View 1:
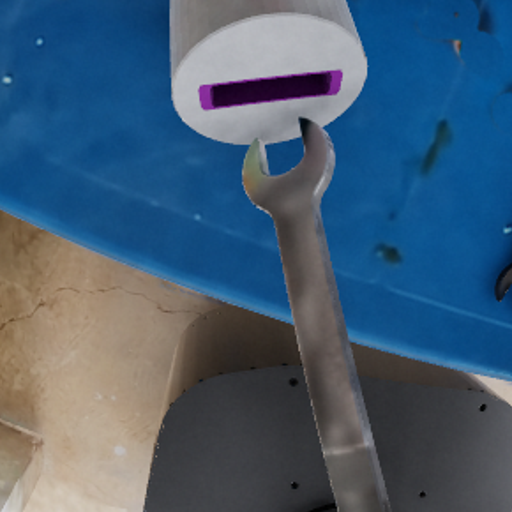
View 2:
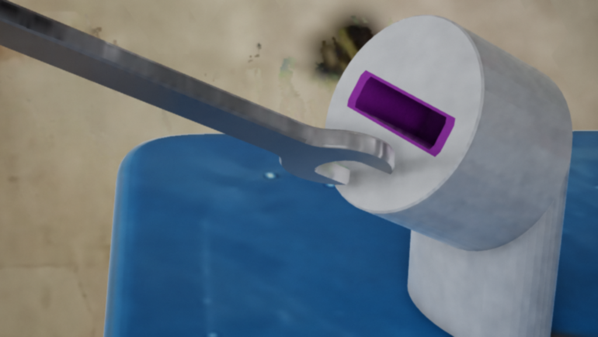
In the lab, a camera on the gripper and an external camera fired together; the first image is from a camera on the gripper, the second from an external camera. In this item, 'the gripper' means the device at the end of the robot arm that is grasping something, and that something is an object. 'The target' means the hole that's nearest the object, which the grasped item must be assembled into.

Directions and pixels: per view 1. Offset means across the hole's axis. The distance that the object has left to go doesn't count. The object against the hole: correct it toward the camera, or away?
toward the camera

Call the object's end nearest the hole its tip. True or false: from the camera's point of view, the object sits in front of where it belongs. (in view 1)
False

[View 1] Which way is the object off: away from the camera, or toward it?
away

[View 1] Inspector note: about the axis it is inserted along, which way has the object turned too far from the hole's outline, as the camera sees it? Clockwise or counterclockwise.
counterclockwise

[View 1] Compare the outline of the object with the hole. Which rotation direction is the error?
Counterclockwise

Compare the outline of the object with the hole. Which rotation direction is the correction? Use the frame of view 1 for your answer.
Clockwise
